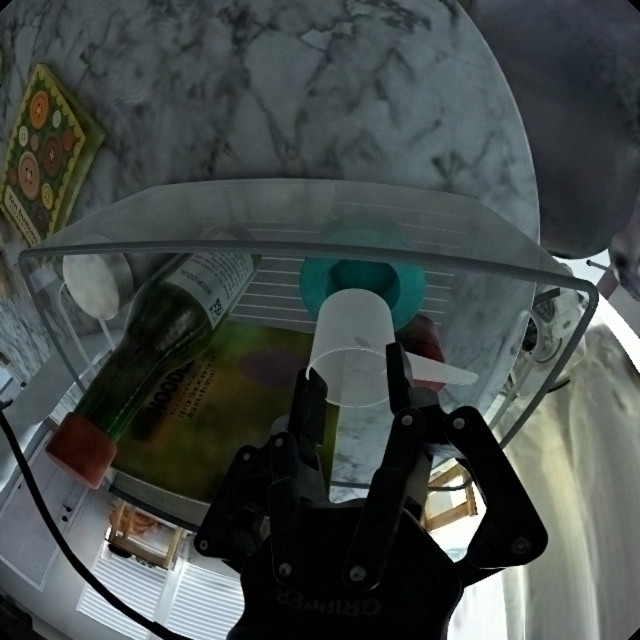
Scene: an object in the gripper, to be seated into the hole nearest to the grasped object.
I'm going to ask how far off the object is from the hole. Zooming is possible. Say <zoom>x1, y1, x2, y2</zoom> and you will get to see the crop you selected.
<zoom>260, 220, 460, 420</zoom>
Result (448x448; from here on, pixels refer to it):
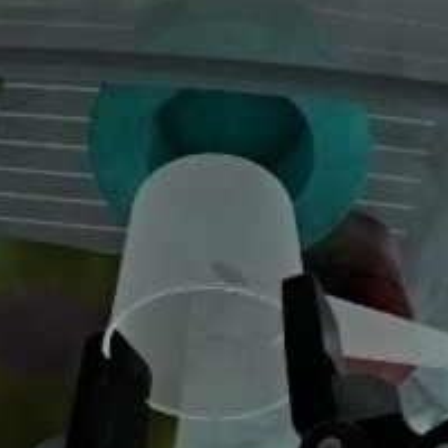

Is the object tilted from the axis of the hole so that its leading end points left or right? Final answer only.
Left

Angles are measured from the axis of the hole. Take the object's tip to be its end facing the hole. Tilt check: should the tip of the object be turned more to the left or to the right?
right

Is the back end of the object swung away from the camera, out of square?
Yes

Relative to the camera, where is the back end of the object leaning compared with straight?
Away from the camera

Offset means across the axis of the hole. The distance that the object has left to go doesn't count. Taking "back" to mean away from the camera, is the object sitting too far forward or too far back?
too far back

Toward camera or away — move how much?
13.2 mm toward the camera.

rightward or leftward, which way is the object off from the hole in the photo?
leftward

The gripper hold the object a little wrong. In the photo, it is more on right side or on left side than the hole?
Left side

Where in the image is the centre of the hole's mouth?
[229, 156]

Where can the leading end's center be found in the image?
[213, 218]

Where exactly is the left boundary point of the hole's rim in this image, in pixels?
[143, 151]

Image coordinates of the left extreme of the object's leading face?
[132, 215]

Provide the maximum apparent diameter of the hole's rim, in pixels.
171 px

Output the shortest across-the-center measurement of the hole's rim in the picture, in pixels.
148 px

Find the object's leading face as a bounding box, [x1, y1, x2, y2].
[132, 151, 293, 276]

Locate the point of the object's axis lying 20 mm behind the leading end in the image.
[211, 270]

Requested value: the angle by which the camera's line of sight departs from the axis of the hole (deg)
30 deg

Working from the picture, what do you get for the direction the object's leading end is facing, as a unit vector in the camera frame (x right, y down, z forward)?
[0.11, -0.64, 0.76]

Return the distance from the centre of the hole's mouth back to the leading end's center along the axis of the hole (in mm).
11.5 mm

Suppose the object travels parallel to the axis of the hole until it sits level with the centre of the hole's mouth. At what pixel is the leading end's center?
[214, 195]
